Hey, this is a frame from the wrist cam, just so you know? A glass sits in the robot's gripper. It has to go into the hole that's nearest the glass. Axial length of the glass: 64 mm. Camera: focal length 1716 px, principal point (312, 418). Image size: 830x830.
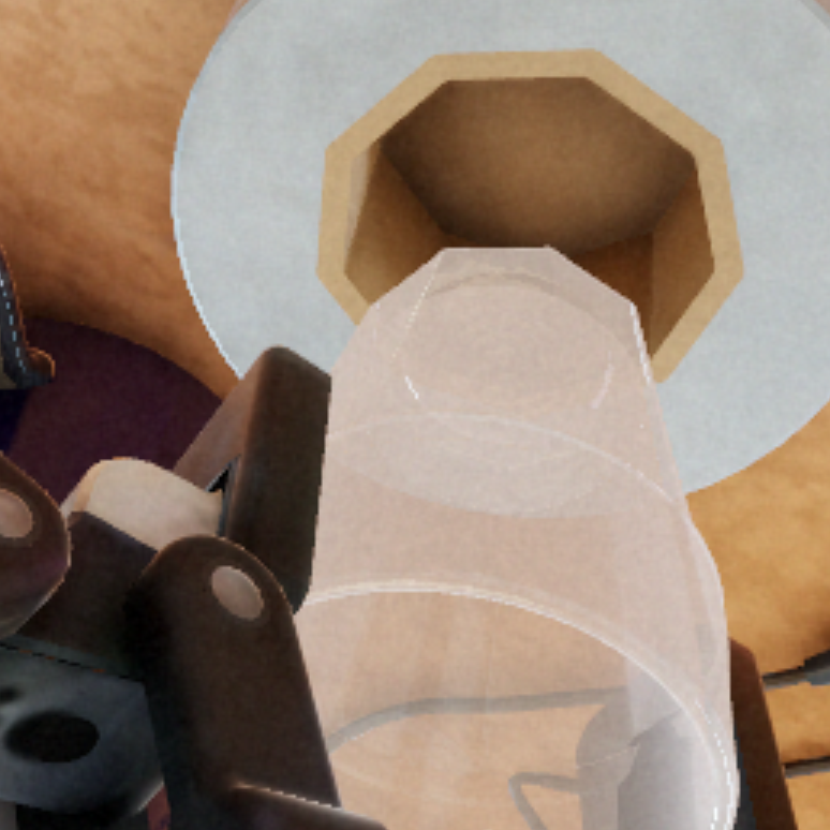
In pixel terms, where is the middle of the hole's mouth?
(523, 242)
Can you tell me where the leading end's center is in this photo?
(505, 359)
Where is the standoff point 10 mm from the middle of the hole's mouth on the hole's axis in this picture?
(517, 285)
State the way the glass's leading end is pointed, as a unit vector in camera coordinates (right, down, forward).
[0.17, -0.62, 0.77]
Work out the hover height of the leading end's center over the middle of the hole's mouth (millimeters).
23.3 mm
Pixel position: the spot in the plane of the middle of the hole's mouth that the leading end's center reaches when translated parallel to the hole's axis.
(521, 255)
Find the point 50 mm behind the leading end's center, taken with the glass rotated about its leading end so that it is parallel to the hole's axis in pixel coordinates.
(459, 664)
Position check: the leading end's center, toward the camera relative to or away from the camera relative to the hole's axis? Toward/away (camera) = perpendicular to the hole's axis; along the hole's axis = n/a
away
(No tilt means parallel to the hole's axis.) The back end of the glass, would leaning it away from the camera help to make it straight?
No
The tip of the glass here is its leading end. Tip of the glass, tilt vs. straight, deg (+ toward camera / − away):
2°
